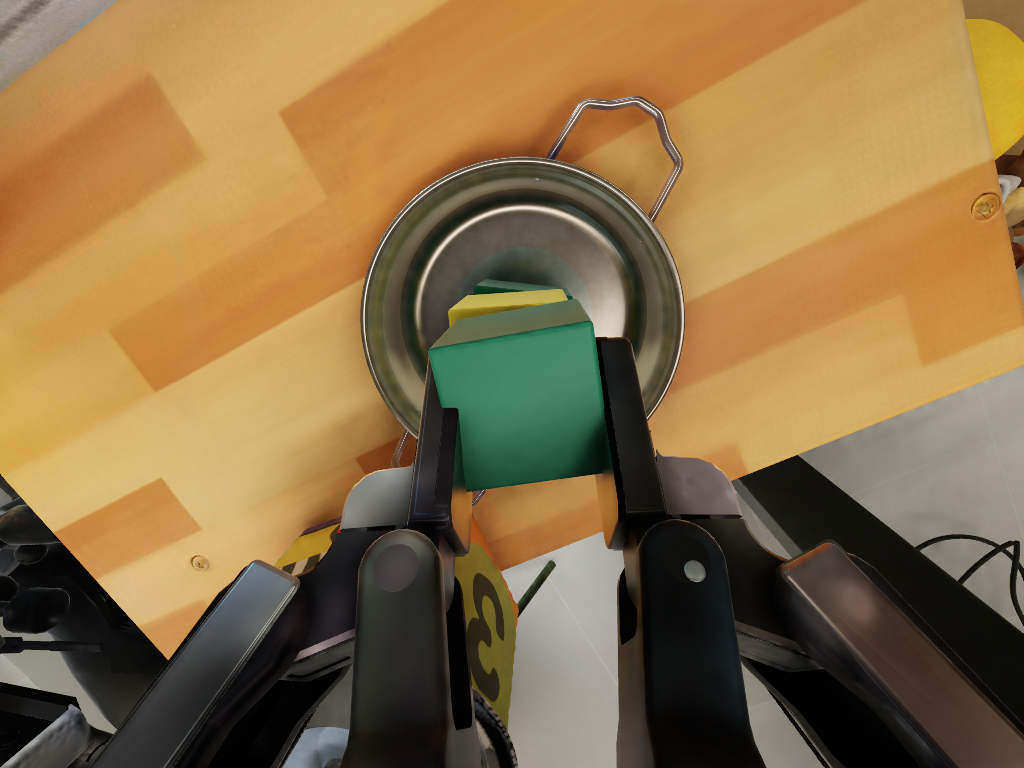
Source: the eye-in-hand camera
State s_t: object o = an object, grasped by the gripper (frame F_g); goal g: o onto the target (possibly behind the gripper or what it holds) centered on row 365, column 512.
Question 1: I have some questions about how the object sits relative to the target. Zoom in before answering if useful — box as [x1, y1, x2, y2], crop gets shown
[390, 240, 650, 500]
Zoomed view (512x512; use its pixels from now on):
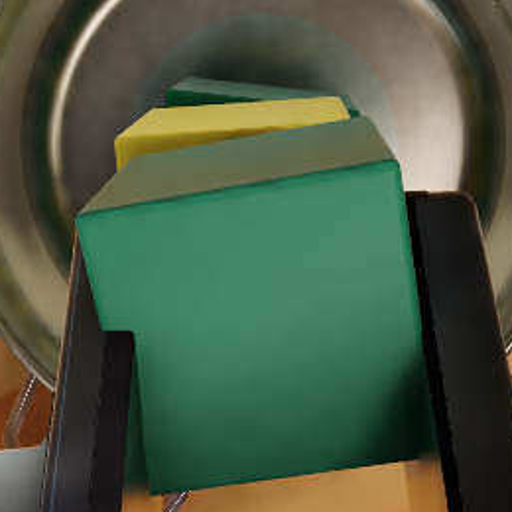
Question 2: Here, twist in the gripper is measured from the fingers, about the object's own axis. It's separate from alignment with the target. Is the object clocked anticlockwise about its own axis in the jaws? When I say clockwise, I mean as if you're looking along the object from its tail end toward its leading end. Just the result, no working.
yes
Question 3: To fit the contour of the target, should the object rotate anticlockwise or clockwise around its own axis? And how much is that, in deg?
clockwise, 6°
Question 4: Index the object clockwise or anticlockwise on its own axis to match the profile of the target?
clockwise
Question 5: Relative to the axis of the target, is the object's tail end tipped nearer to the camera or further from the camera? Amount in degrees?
further, 1°
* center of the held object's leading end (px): x=268, y=252
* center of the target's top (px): x=241, y=247
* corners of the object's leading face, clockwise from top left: x=127, y=157, x=370, y=113, x=403, y=343, x=177, y=378
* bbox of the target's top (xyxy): [111, 120, 364, 362]
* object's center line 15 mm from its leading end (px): x=265, y=291
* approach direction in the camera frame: [0.05, -0.30, 0.95]
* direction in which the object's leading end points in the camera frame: [0.05, -0.31, 0.95]
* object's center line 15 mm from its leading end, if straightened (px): x=266, y=290
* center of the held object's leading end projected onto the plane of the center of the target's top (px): x=268, y=250
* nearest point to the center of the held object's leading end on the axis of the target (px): x=241, y=249
